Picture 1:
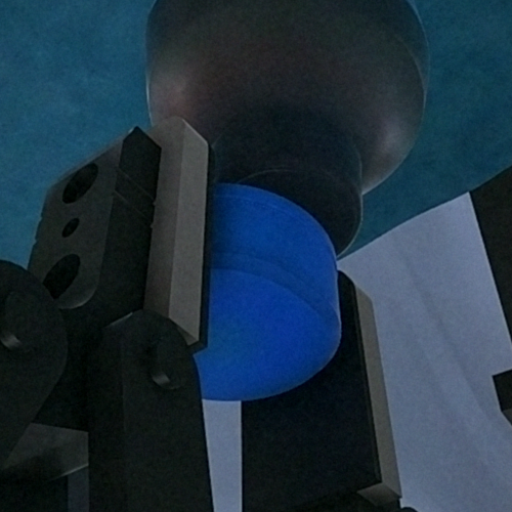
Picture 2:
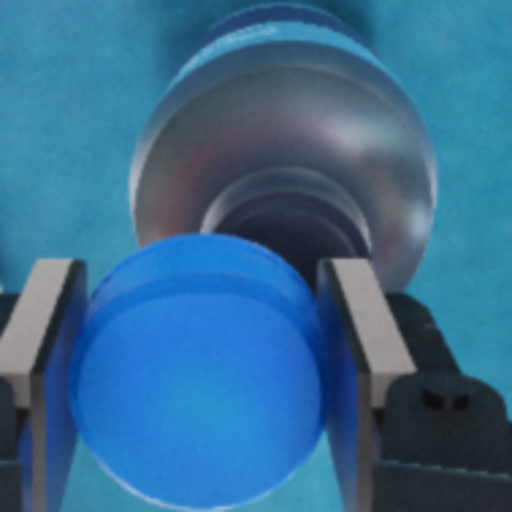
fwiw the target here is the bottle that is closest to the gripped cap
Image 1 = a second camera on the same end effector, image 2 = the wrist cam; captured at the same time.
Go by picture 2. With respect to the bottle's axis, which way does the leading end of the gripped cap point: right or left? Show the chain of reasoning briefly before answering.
Leading end at (201, 343)
10 mm back along its center line: (202, 378)
If it were straight, that would be at (197, 377)
The difference has a component of 4.4 px right
At about 7.59 px/mm, that's 4.4 / 7.59 = 0.6 mm
Its back end leans asin(0.6 / 10) = 3° that way, so its leading end points left
Final answer: left
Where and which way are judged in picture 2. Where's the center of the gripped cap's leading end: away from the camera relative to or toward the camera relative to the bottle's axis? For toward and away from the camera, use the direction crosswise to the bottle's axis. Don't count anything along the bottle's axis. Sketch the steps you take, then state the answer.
Picture 2: leading end at (201, 343), bottle at (287, 280)
Picture 1: leading end at (226, 261), bottle at (283, 223)
Let g be the gap along the axis, d the offset away from picture 2's camera, and s the offset to the right in picture 2
s ≈ -12.6 mm
In picture 2 it looks 7.7 mm out along the axis: 0.37 g + 0.92 d + 0.09 s = 7.7
In picture 1 it looks 5.7 mm out along the axis: 0.68 g + 0.41 d + 0.6 s = 5.7
Solving: g = 18.1 mm, d = 2.3 mm
Final answer: away
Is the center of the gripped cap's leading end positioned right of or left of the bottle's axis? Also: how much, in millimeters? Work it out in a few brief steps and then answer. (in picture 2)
Leading end at (201, 343), bottle at (287, 280)
Gap along the axis ≈ 18.2 mm
Pushed straight on, it lands at (207, 291)
Its miss has a component of 79.8 px left
Scale that way ≈ 6.31 px/mm
Offset = 79.8 / 6.31 = 12.6 mm
Final answer: left, 12.6 mm
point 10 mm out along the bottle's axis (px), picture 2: (289, 307)
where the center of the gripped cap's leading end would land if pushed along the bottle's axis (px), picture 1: (229, 184)
